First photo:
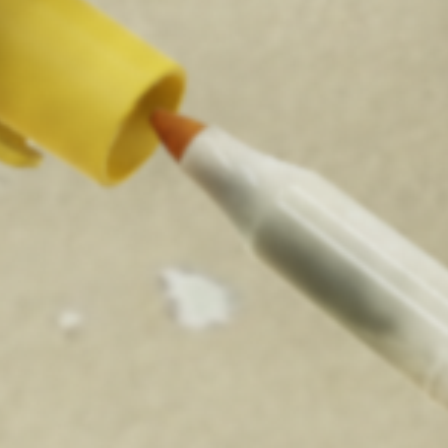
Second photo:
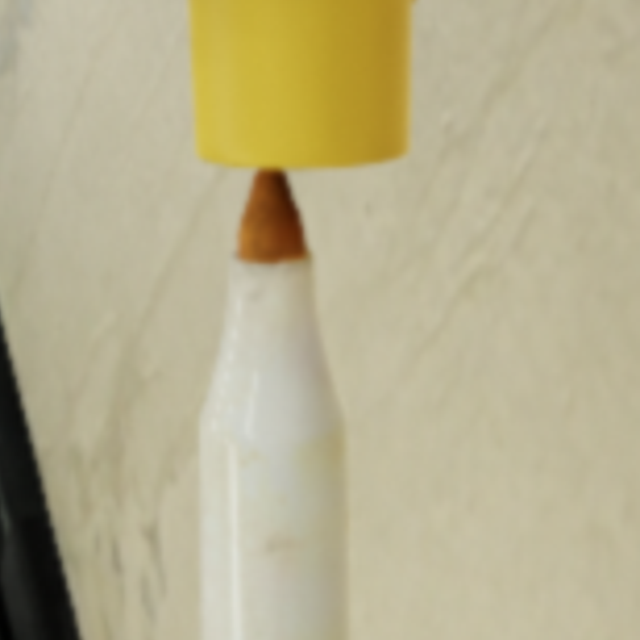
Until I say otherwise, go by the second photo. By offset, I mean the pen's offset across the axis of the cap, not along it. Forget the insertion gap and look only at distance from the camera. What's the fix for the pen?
Move it away from the camera.
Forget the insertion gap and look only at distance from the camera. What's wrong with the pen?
Too close to the camera.
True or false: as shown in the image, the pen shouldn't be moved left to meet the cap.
True
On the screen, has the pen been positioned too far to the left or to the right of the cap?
It has been positioned too far to the left.
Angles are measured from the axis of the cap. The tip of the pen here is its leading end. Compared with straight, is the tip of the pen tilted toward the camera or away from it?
The tip is tilted 4° toward the camera.
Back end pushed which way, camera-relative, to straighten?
Toward the camera.
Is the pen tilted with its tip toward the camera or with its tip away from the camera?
It's tilted 4° with its tip toward the camera.
